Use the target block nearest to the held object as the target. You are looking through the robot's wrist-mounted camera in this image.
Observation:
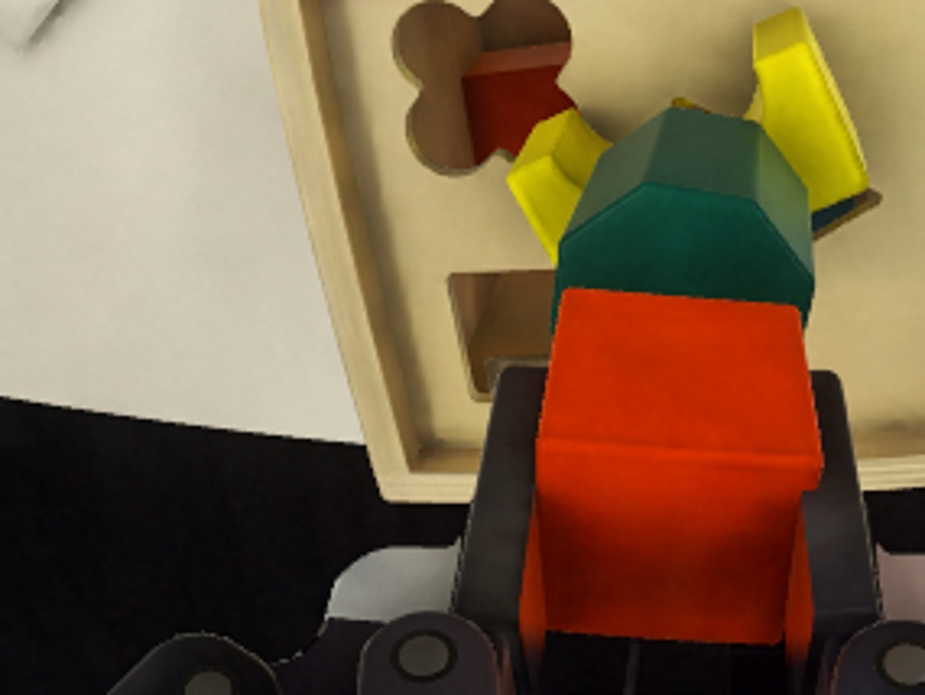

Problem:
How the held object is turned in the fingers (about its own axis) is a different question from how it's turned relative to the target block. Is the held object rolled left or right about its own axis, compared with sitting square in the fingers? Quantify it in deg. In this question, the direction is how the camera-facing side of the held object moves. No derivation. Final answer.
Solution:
Right, 4 degrees

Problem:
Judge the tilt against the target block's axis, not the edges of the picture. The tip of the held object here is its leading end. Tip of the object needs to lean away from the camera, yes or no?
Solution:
Yes

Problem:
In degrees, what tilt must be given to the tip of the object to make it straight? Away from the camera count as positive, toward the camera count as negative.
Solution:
+4°

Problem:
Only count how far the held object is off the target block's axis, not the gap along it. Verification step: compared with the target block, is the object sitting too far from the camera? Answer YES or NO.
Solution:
NO

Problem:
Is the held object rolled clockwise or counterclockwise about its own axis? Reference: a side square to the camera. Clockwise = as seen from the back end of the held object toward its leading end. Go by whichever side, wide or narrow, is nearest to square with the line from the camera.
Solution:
Clockwise

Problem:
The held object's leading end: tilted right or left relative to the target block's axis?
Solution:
Left

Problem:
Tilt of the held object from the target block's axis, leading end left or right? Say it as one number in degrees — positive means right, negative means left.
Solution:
-4

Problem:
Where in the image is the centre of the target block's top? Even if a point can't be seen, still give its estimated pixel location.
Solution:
[679, 312]

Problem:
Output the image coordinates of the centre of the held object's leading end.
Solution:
[671, 391]

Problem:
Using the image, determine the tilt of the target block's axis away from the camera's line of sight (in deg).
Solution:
29 degrees

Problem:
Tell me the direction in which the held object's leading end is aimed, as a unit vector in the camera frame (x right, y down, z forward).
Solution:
[0.02, -0.45, 0.89]

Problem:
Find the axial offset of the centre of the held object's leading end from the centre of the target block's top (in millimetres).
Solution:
23 mm

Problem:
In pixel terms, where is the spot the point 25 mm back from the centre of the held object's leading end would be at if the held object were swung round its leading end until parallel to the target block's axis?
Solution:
[654, 517]

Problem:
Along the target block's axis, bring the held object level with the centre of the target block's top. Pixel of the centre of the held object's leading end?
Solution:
[682, 305]

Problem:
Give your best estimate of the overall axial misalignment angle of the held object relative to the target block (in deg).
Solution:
6 degrees
